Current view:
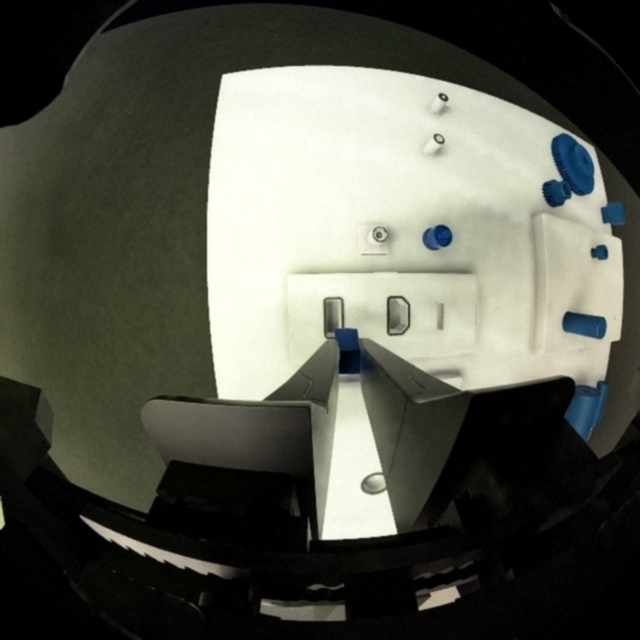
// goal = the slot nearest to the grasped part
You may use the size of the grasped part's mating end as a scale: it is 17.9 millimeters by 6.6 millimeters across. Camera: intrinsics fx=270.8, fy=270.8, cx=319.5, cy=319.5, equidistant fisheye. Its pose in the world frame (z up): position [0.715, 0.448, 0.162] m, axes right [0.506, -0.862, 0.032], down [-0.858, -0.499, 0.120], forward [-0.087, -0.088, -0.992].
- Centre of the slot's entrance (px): (333, 318)
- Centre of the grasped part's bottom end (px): (344, 346)
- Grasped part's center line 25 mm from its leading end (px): (348, 361)
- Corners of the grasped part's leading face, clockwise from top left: (337, 328), (351, 327), (351, 364), (337, 364)
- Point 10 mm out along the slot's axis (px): (335, 320)
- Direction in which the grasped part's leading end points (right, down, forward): [0.02, -0.14, 0.99]
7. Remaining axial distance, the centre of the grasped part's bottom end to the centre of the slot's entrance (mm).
Hard to tell when looking along the axis: probably 14 to 30 mm. A side view would settle it.
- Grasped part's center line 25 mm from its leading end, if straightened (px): (351, 360)
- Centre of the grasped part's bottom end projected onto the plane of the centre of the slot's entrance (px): (339, 338)
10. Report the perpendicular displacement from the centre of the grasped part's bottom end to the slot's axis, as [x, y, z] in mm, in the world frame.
[7.9, 8.3, 0.0]
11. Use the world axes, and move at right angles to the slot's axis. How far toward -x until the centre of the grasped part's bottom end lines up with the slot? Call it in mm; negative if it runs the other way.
-7.9
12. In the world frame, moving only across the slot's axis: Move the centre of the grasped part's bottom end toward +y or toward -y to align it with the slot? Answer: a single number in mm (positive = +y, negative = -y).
8.3
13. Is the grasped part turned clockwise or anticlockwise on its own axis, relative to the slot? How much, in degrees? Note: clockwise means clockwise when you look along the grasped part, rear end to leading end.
Clockwise, 0.6 deg
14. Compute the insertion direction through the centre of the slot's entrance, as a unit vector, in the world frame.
[0.00, 0.00, -1.00]
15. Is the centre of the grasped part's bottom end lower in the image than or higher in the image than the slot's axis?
Lower
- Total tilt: 2.8 deg
